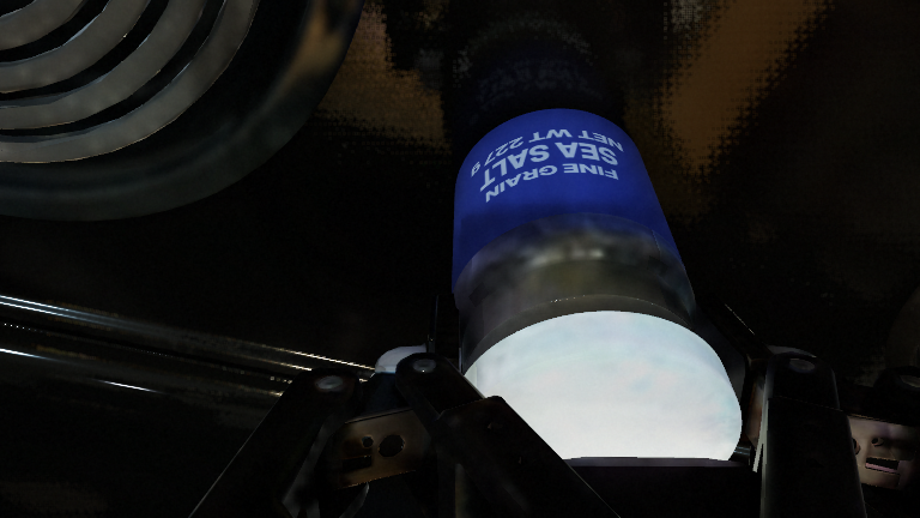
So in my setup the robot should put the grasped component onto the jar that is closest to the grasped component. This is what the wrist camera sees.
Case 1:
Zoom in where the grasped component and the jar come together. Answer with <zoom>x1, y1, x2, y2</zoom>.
<zoom>310, 78, 750, 518</zoom>
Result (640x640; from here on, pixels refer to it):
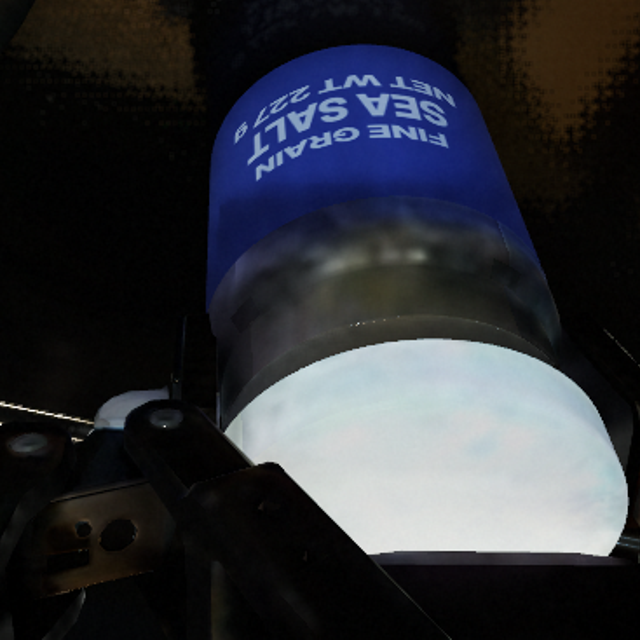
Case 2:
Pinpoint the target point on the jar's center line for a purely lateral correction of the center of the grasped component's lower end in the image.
[399, 465]
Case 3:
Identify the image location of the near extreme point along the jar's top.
[371, 320]
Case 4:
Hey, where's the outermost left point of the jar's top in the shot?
[225, 466]
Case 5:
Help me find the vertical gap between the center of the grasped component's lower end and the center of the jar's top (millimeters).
5
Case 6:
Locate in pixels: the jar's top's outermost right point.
[574, 412]
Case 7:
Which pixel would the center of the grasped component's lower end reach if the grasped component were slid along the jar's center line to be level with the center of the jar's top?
[398, 456]
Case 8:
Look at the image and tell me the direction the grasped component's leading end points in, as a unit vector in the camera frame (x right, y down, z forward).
[0.00, -0.61, 0.79]
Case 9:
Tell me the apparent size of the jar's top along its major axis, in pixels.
352
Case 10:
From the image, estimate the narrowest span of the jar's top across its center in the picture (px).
213
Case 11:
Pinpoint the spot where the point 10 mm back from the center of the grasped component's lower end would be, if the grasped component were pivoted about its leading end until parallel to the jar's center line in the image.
[413, 534]
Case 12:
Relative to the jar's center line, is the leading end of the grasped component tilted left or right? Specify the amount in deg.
1° left
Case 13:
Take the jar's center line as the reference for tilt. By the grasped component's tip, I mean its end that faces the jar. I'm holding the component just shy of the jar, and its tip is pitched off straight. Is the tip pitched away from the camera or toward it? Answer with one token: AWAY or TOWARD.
AWAY
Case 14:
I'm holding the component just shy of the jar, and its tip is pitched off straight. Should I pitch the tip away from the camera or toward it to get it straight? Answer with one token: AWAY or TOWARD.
TOWARD
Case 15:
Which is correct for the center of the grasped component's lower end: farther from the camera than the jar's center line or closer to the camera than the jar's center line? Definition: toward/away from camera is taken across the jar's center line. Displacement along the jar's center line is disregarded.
Farther
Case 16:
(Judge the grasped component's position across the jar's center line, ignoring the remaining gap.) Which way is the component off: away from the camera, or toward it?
away
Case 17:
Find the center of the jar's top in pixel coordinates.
[394, 440]
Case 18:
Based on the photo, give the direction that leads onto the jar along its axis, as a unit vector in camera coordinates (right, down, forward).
[0.00, -0.66, 0.75]
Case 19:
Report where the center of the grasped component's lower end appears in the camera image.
[402, 481]
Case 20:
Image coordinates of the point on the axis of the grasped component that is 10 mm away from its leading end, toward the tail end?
[413, 532]
